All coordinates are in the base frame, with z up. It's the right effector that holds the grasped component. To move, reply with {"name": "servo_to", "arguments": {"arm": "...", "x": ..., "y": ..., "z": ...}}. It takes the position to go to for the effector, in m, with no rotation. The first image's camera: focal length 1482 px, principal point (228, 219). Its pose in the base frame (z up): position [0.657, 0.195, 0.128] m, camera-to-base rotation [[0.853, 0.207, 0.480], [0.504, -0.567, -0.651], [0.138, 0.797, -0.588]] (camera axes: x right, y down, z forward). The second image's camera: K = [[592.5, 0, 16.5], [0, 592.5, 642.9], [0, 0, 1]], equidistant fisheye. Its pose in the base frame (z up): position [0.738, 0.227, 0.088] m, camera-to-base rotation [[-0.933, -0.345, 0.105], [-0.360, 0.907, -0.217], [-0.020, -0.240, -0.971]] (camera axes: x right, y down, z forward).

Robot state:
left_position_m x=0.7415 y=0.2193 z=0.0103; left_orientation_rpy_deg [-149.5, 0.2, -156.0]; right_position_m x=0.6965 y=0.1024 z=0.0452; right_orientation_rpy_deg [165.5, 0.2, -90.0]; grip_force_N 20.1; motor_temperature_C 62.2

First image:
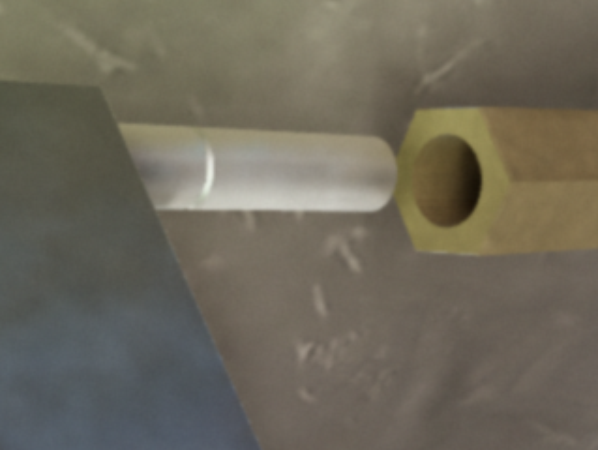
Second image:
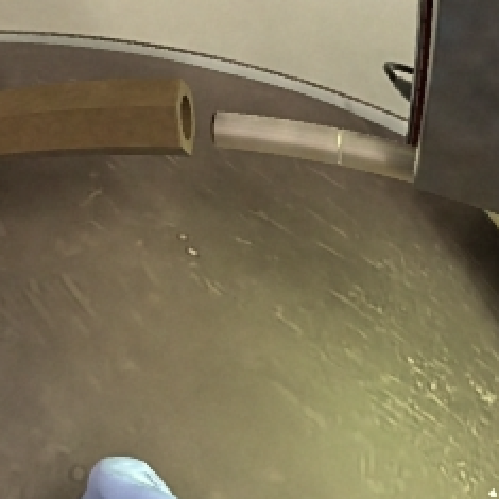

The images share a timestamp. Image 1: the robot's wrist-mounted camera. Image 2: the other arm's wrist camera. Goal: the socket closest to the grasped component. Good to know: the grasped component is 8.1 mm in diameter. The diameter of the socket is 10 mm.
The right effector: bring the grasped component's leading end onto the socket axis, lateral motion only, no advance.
{"name": "servo_to", "arguments": {"arm": "right", "x": 0.6977, "y": 0.1070, "z": 0.0493}}

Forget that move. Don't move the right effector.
{"name": "servo_to", "arguments": {"arm": "right", "x": 0.6965, "y": 0.1024, "z": 0.0452}}
